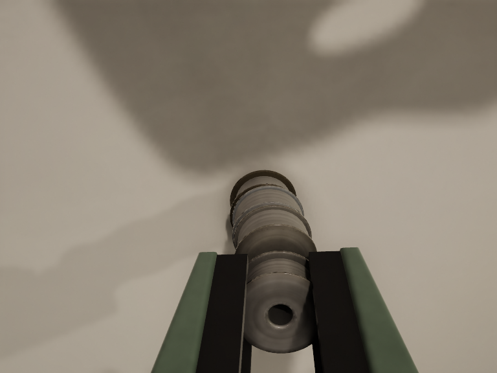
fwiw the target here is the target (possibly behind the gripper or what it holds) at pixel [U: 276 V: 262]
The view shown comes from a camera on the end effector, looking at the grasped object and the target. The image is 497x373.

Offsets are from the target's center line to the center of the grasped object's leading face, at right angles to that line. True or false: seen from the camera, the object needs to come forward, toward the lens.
True

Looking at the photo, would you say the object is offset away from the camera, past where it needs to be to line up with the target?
Yes

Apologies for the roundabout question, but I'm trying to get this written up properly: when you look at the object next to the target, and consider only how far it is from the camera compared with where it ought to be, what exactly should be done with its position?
Move it closer to the camera

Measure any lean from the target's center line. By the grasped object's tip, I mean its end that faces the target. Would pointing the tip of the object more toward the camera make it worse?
No

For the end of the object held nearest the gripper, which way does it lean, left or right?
left

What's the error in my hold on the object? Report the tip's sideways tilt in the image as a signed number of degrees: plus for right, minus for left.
4°

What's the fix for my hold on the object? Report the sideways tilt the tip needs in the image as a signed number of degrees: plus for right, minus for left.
-4°
